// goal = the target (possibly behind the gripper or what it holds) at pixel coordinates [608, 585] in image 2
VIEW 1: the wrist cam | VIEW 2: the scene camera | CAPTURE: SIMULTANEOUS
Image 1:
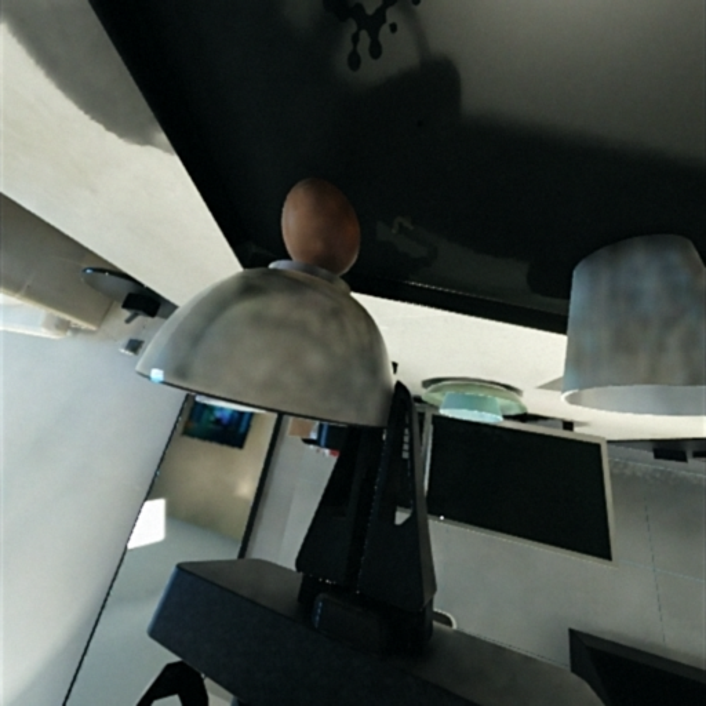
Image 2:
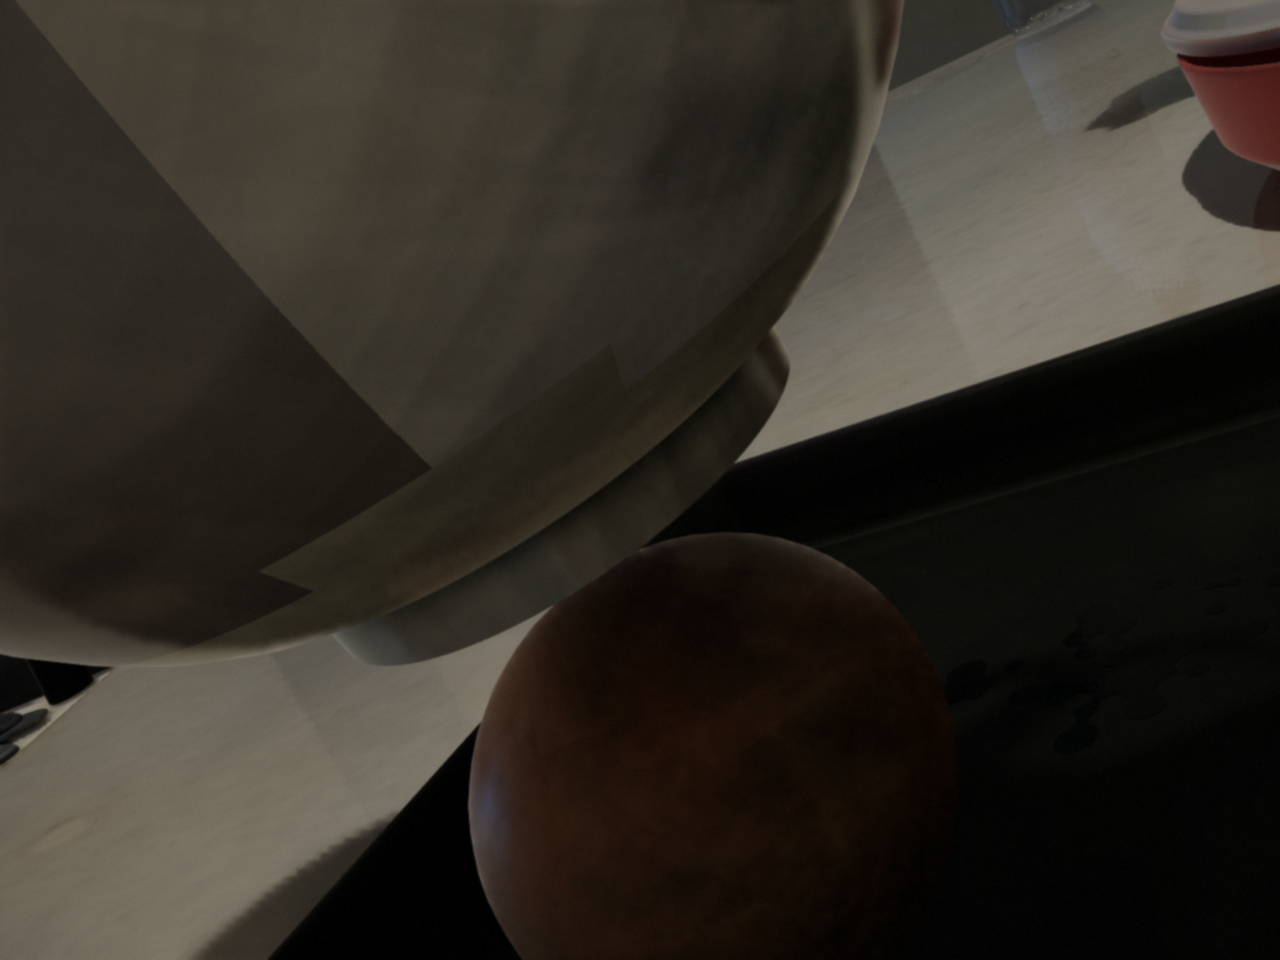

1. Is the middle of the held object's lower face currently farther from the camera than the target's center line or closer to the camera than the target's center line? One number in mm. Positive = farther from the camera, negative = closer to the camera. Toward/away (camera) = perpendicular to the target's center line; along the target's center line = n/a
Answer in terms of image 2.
-1

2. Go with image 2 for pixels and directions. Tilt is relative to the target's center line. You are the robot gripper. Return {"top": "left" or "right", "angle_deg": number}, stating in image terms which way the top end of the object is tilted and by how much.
{"top": "left", "angle_deg": 7}

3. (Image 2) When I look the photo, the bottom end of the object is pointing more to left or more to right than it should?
right

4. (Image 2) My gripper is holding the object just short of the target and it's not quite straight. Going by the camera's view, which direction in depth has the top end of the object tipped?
Toward the camera

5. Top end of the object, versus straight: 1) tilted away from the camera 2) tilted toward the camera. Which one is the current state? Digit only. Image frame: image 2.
2
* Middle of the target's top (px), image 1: [314, 267]
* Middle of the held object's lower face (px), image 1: [311, 283]
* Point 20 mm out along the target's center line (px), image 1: [305, 298]
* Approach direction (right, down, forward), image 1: [0.19, -0.93, 0.31]
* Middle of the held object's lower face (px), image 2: [560, 487]
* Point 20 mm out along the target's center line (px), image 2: [502, 383]
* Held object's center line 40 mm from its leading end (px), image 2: [278, 84]
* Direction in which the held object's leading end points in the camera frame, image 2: [0.53, 0.78, 0.33]
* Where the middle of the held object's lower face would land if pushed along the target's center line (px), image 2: [612, 585]
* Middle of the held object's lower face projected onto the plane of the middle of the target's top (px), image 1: [315, 268]

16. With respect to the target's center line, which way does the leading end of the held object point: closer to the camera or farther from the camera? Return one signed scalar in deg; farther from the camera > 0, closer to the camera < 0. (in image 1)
-9

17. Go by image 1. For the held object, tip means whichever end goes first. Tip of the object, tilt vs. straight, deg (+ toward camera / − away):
9°
